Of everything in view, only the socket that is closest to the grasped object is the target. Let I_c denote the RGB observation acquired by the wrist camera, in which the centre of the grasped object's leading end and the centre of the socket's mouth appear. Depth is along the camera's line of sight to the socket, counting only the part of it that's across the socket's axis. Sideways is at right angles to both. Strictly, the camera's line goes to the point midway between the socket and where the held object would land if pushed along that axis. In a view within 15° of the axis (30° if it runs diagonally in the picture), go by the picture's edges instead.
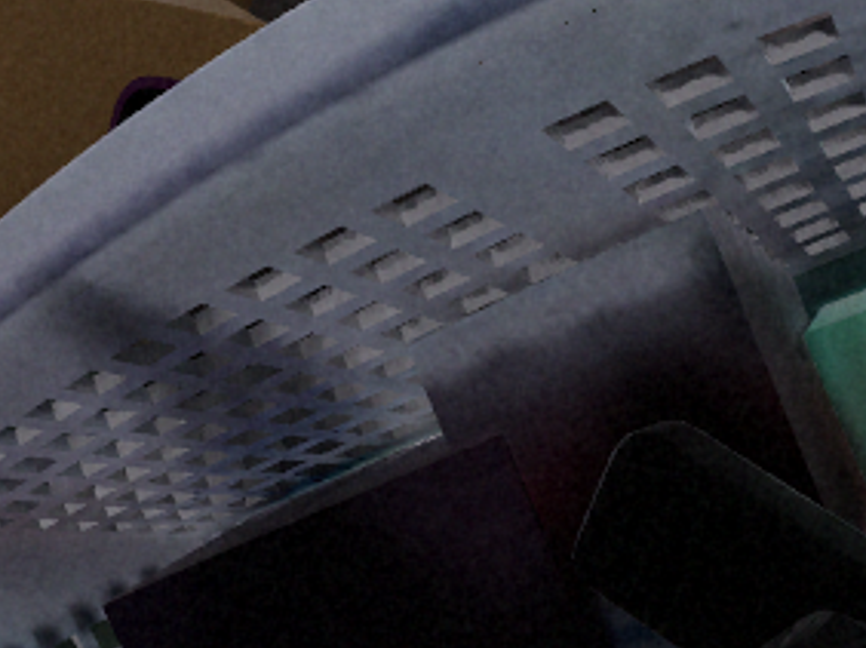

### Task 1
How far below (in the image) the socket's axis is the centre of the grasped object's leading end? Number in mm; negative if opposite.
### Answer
-2
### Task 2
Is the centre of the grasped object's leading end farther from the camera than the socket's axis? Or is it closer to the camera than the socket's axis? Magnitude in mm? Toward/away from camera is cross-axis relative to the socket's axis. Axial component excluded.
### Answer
Closer, 3 mm
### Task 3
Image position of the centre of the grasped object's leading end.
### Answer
(610, 489)
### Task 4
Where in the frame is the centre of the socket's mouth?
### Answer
(147, 151)
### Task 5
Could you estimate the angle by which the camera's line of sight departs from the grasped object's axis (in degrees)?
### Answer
71°
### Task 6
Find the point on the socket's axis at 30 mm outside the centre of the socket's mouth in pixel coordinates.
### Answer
(224, 216)
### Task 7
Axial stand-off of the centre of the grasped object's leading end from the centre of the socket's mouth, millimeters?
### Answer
119 mm
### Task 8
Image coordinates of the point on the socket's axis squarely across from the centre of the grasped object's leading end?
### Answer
(610, 504)
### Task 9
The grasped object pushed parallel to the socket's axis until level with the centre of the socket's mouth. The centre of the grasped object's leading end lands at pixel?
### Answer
(143, 135)
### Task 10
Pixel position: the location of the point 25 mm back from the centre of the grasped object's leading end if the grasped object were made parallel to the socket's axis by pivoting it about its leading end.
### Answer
(772, 594)
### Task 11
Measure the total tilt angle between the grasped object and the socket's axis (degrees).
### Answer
0°
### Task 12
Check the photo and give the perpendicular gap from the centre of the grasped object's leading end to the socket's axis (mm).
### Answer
4 mm
